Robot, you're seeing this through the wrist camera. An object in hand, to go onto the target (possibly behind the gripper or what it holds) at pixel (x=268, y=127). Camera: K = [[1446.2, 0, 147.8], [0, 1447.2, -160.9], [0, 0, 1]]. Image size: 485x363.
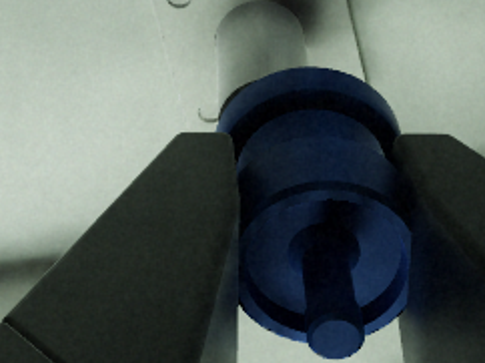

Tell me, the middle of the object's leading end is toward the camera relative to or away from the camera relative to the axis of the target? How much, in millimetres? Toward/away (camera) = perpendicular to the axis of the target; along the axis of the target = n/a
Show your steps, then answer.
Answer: Leading end at (306, 145), target at (268, 127)
Gap along the axis ≈ 6.5 mm
Pushed straight on, it lands at (300, 104)
Its miss has a component of 19.2 px toward the camera
Scale that way ≈ 10.64 px/mm
Offset = 19.2 / 10.64 = 1.8 mm
Final answer: 1.8 mm toward

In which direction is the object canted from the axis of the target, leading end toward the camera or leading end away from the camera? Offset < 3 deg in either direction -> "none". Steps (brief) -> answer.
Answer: If it were straight, the object would be seen about 31° from end-on
It's seen about 33° from end-on
Its rear end leans 33 - 31 = 2° away from the camera, so its leading end points toward the camera
Final answer: none

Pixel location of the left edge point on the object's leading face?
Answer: (213, 155)

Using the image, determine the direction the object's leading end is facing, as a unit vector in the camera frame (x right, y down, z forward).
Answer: [0.02, -0.35, 0.94]

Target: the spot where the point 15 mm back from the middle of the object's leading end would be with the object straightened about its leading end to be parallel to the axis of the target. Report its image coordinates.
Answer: (323, 260)
